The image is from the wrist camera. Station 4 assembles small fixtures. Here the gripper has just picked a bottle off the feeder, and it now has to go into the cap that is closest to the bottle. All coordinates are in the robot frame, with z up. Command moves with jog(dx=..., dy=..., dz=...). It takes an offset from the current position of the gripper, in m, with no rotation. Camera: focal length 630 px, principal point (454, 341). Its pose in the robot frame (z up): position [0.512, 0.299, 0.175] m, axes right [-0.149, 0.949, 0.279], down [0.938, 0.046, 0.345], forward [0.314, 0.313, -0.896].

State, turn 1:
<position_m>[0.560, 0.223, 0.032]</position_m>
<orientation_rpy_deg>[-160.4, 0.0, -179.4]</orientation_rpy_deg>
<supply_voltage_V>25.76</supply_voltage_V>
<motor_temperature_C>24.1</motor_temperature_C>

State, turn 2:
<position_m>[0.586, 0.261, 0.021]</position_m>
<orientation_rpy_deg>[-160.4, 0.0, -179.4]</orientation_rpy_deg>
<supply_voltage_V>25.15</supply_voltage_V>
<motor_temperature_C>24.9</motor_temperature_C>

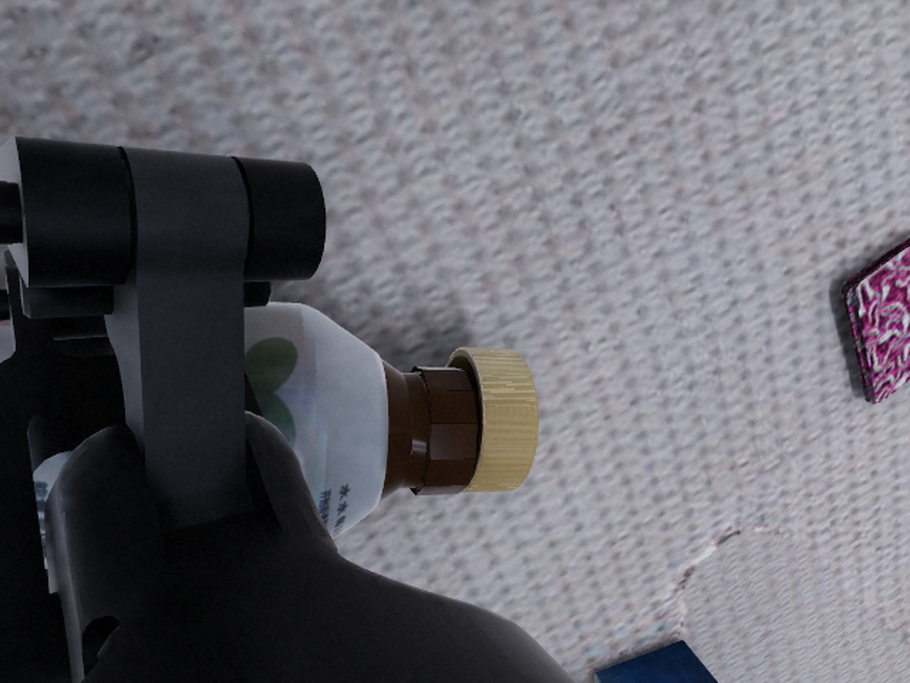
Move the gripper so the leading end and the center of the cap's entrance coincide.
jog(dx=-0.002, dy=0.001, dz=-0.003)
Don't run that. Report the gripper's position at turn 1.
[0.560, 0.223, 0.032]
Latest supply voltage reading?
25.15 V
